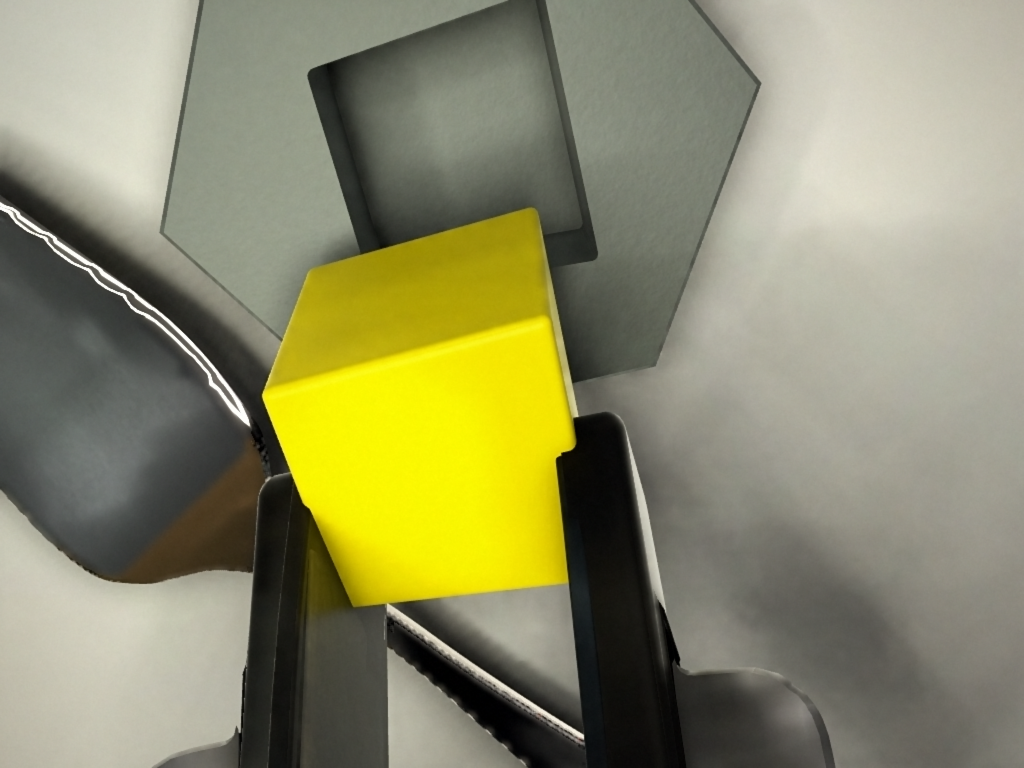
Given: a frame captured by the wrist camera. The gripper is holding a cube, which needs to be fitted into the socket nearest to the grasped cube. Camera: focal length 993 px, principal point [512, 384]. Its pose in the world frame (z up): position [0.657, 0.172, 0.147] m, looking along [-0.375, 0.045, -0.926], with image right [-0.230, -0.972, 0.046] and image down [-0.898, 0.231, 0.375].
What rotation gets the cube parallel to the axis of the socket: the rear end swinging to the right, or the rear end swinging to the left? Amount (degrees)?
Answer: 1.3 degrees right
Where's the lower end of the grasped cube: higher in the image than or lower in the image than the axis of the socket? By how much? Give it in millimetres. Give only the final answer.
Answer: 21.4 mm lower
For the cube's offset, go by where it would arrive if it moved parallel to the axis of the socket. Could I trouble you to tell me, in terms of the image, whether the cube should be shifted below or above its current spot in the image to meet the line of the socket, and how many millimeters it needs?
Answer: Above, 21.4 mm
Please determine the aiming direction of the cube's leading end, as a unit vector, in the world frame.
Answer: [0.13, -0.05, -0.99]
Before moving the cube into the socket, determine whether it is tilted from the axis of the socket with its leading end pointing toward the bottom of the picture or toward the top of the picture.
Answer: Up
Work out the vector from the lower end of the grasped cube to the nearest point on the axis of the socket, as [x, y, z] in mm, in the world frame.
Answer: [20.5, -6.2, 0.0]
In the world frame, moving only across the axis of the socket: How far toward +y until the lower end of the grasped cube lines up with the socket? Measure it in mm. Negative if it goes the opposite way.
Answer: -6.2
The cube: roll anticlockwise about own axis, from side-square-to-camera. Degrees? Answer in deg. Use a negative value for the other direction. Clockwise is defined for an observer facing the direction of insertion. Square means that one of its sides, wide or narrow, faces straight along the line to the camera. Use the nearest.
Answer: 16.5
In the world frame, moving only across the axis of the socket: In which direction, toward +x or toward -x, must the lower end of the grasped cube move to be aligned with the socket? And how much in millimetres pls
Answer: 20.5 mm +x
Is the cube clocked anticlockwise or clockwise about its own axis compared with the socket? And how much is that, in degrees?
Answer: 1.6 degrees clockwise
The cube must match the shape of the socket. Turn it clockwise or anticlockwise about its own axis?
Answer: Anticlockwise
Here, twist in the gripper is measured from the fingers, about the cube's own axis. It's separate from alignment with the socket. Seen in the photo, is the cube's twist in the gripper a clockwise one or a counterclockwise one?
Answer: It's a clockwise twist.
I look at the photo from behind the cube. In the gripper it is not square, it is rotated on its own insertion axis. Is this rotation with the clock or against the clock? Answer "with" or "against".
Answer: with
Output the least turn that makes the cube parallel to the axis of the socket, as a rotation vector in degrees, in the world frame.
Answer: [3, 8, 0]
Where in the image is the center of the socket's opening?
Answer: [456, 159]
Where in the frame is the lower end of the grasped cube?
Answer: [449, 345]
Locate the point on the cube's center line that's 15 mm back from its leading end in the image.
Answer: [444, 410]
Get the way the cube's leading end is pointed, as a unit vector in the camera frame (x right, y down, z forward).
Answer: [-0.02, -0.50, 0.86]
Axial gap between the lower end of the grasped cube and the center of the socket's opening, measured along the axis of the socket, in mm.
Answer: Unclear when looking along the axis: roughly 0 to 14 mm. A look from the side would help.
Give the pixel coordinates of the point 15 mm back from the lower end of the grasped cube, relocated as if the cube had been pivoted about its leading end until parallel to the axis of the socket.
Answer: [447, 393]
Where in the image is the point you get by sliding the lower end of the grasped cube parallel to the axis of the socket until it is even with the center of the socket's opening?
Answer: [449, 329]
